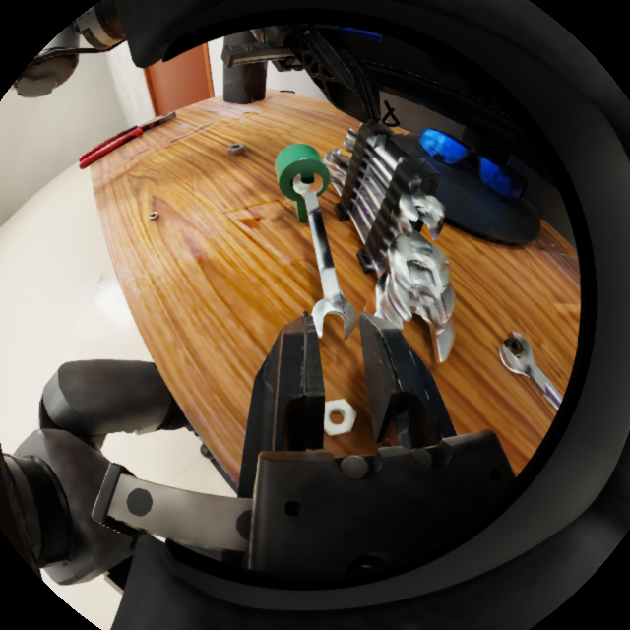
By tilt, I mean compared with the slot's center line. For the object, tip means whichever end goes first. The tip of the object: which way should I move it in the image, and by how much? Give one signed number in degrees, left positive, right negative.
6°
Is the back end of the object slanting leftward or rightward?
It slants leftward.
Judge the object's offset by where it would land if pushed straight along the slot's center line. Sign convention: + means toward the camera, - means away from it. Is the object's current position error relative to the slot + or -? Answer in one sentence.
The error is +.
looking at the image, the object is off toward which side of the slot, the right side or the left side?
the right side
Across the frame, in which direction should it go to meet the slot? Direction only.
left
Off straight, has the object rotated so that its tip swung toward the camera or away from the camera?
Toward the camera
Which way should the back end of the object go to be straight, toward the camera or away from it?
Toward the camera, by 7°.
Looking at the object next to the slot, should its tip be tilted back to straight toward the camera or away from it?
Its tip should be tilted back away from the camera.
